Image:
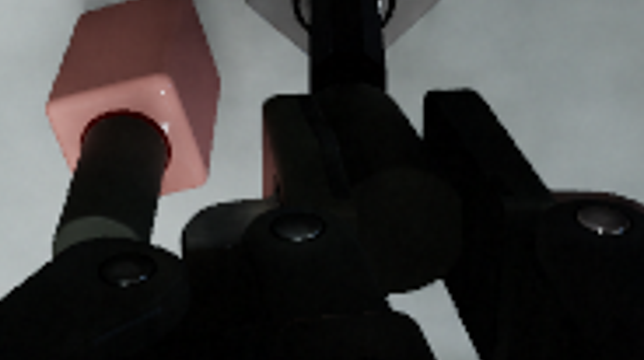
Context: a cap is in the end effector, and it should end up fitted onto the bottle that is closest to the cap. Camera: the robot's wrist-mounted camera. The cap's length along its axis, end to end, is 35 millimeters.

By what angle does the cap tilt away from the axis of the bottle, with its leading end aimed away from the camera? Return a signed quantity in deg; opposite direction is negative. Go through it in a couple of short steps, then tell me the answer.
Leading end at (349, 136)
30 mm back along its center line: (390, 217)
If it were straight, that would be at (354, 259)
The difference has a component of 37.3 px towards the camera
At about 6.56 px/mm, that's 37.3 / 6.56 = 5.7 mm
Its back end leans asin(5.7 / 30) = 11° that way, so its leading end points away from the camera
Answer: +11
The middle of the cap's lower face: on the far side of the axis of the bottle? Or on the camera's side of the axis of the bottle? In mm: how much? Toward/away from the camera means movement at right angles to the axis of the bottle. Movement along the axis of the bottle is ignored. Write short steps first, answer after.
Leading end at (349, 136), bottle at (347, 86)
Gap along the axis ≈ 15.6 mm
Pushed straight on, it lands at (346, 85)
Its miss has a component of 0.5 px towards the camera
Scale that way ≈ 5.57 px/mm
Offset = 0.5 / 5.57 = 0.1 mm
Answer: camera's side, 0.1 mm
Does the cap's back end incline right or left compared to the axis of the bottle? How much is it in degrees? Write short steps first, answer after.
Leading end at (349, 136)
30 mm back along its center line: (390, 217)
If it were straight, that would be at (354, 259)
The difference has a component of 37.9 px right
At about 8.23 px/mm, that's 37.9 / 8.23 = 4.6 mm
Its back end leans asin(4.6 / 30) = 9° that way, so its leading end points left
Answer: right, 9°
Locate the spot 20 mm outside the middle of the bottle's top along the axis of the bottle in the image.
(350, 153)
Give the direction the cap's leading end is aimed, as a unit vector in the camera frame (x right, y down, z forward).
[0.04, -0.30, 0.95]
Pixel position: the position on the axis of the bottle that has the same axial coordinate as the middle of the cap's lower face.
(350, 137)
